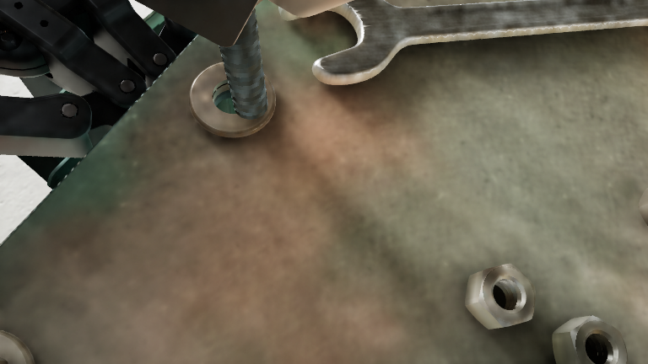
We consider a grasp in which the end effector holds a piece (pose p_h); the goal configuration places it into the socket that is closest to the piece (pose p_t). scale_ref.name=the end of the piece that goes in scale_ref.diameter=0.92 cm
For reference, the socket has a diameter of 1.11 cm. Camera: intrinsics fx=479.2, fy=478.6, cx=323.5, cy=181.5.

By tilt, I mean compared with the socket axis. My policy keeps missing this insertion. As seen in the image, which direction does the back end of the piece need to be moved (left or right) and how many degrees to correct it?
Right, 8.2 degrees
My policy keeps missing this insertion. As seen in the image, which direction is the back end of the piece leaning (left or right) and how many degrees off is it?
Left, 8.2 degrees
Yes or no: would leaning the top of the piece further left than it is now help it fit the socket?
no
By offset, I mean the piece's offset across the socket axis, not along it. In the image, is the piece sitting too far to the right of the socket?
Yes
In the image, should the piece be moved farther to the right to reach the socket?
No
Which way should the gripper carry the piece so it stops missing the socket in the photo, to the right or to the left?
It should carry it to the left.
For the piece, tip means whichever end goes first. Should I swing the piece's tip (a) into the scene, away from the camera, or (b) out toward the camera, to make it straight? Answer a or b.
a
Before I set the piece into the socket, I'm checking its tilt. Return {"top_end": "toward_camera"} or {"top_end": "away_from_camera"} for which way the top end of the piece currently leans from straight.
{"top_end": "away_from_camera"}
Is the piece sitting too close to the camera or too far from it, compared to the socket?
Too close
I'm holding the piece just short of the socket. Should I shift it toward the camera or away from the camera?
I should shift it away from the camera.
